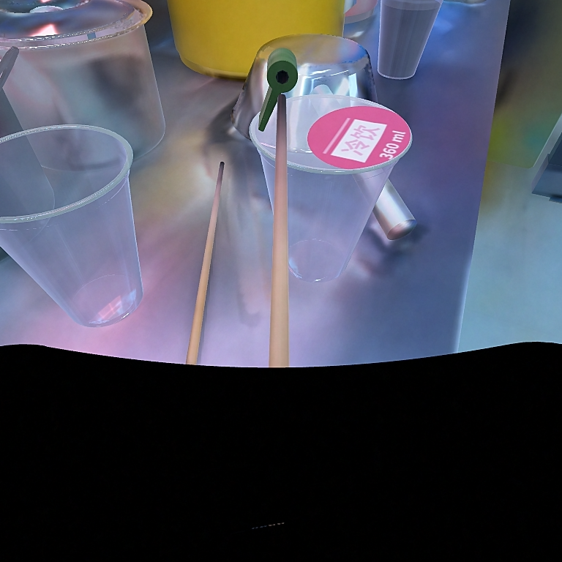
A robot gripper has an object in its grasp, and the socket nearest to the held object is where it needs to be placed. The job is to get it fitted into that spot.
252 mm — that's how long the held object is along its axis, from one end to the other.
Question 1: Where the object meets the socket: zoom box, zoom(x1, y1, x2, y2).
zoom(240, 50, 340, 150)
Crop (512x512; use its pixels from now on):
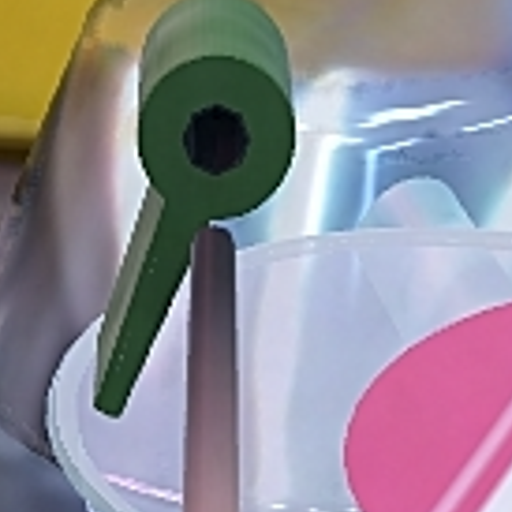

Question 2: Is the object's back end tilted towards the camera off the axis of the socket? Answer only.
no

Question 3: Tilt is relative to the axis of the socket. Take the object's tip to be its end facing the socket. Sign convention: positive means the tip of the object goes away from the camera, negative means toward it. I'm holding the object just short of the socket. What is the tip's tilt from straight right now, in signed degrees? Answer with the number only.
-5

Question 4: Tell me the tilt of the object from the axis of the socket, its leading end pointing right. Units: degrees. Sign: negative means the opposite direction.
1

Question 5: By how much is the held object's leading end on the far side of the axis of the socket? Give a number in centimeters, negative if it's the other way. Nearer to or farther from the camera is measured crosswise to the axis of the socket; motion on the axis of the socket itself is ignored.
0.5

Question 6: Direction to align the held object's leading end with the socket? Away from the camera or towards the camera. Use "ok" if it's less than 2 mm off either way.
towards

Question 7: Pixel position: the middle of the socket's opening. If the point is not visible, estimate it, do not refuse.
[216, 140]

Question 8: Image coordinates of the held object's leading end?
[213, 246]

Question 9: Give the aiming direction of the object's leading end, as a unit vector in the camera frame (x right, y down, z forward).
[0.01, -0.80, 0.60]

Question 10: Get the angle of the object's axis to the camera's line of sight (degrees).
28°

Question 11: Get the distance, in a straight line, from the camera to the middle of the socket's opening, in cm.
24.5 cm

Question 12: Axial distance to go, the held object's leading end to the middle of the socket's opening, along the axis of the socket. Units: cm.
1.4 cm

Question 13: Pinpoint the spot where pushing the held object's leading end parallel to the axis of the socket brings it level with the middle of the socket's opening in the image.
[212, 192]

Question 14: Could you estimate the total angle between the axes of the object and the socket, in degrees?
5°
